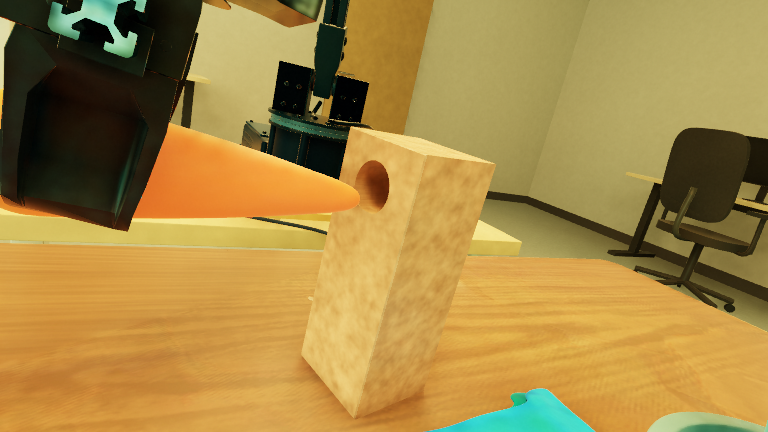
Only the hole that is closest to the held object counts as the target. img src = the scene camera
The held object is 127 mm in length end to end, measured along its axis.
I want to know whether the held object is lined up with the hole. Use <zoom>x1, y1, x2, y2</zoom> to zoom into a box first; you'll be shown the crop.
<zoom>160, 80, 480, 400</zoom>
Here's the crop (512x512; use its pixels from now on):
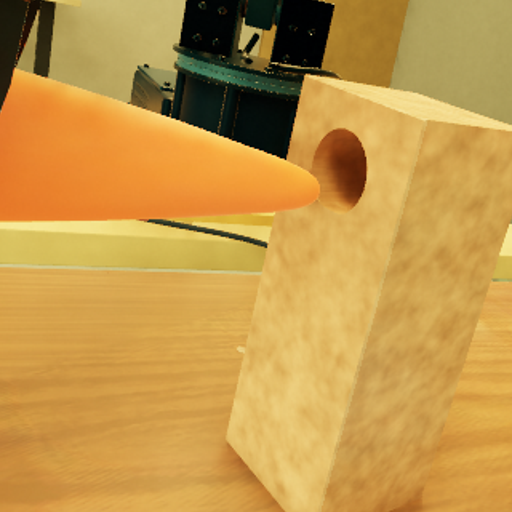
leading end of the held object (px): (318, 191)
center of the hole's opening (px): (337, 171)
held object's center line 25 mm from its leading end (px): (200, 175)
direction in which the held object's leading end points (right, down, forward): [0.87, 0.10, 0.49]
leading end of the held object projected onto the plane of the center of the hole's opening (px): (347, 192)
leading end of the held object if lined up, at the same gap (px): (309, 169)

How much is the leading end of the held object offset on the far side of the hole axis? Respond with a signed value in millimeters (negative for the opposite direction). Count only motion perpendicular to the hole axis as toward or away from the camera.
-3.4

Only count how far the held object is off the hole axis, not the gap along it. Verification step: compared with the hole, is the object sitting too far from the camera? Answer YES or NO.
NO

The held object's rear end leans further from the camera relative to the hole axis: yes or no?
yes

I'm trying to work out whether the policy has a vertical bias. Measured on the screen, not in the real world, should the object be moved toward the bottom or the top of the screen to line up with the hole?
Top

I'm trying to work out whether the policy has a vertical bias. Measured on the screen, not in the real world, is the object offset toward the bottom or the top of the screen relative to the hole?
Bottom
